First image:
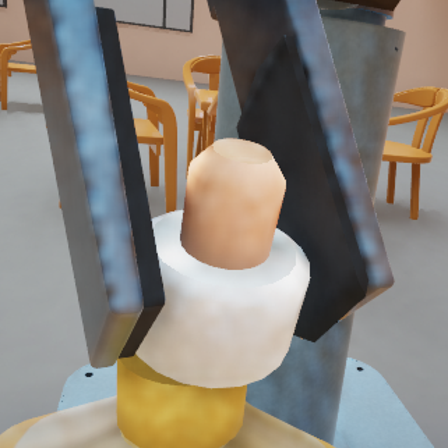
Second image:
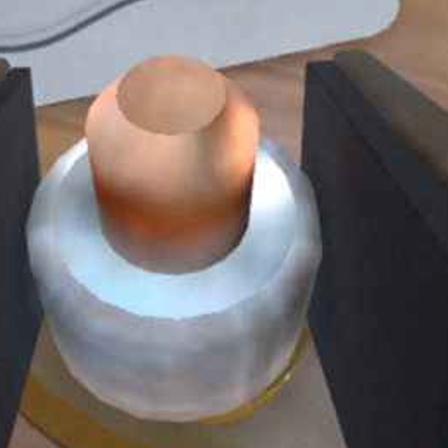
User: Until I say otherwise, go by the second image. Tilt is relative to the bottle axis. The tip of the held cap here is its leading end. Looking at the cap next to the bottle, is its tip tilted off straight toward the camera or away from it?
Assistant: Its tip is tilted off toward the camera.

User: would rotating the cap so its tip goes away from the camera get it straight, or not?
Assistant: yes

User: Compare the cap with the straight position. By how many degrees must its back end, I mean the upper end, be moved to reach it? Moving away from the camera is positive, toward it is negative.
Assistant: -13°

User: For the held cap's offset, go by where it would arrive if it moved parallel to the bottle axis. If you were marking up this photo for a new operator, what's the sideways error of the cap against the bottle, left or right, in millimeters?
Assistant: Left, 4.6 mm
